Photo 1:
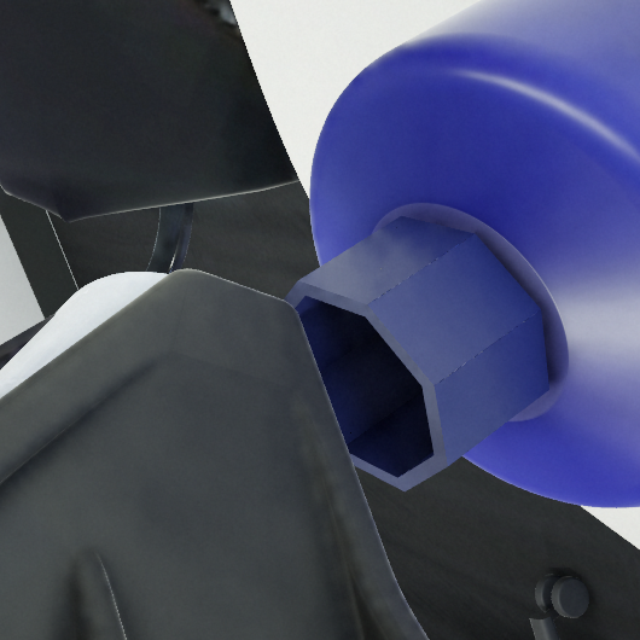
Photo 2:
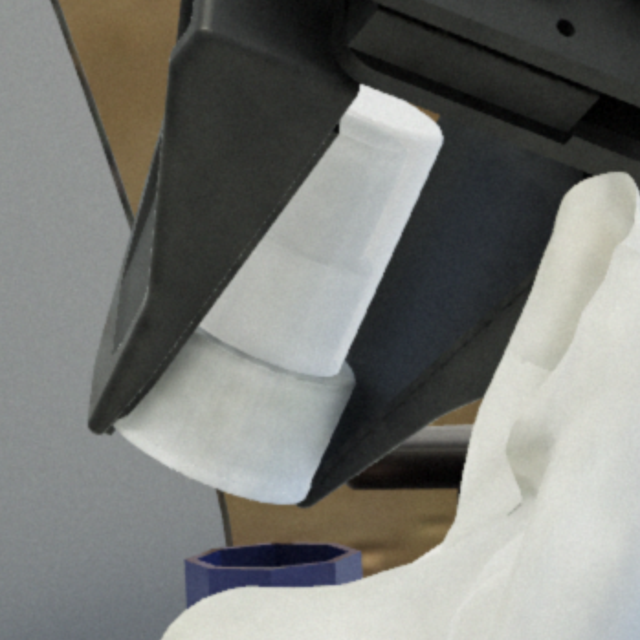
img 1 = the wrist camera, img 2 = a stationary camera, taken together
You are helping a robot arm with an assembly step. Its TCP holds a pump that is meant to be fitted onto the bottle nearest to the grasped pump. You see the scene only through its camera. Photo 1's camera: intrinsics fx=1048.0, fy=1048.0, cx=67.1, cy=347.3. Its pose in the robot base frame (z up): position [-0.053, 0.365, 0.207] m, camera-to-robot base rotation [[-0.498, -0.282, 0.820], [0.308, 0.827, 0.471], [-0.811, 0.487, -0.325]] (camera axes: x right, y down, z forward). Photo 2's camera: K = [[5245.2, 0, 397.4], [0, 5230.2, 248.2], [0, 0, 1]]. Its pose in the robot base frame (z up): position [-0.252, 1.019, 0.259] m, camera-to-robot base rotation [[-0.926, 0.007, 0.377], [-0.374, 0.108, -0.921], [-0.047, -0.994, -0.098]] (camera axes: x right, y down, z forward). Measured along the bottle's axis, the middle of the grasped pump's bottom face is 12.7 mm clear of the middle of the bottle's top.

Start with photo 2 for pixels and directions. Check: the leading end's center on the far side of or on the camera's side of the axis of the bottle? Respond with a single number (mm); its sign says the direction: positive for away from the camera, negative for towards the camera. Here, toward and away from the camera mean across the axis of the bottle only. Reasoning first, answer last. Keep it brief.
Photo 2: leading end at (205, 452), bottle at (272, 555)
Photo 1: leading end at (175, 401), bottle at (352, 387)
Let g be the gap along the axis, d the offset away from photo 2's camera, and s the offset to the right in photo 2
s ≈ -7.8 mm
In photo 2 it looks 13.5 mm out along the axis: 0.99 g + 0.15 d = 13.5
In photo 1 it looks -8.3 mm across the axis (down is positive): -0.96 d + 0.29 s = -8.3
Solving: g = 12.7 mm, d = 6.3 mm
=> 6.3
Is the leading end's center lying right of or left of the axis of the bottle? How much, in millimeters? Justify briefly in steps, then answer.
Leading end at (205, 452), bottle at (272, 555)
Gap along the axis ≈ 12.7 mm
Pushed straight on, it lands at (210, 551)
Its miss has a component of 61.6 px left
Scale that way ≈ 7.92 px/mm
Offset = 61.6 / 7.92 = 7.8 mm
=> left, 7.8 mm
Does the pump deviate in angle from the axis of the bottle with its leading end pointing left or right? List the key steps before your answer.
Leading end at (205, 452)
50 mm back along its center line: (366, 101)
If it were straight, that would be at (185, 59)
The difference has a component of 177.8 px right
At about 7.99 px/mm, that's 177.8 / 7.99 = 22.3 mm
Its rear end leans asin(22.3 / 50) = 26° that way, so its leading end points left
=> left
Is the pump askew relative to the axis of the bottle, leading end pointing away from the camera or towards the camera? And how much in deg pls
away, 10°
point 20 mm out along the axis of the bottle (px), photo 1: (182, 504)
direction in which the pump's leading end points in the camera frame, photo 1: [0.50, -0.52, 0.69]
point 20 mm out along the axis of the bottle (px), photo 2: (264, 398)
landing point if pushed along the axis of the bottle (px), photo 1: (276, 335)
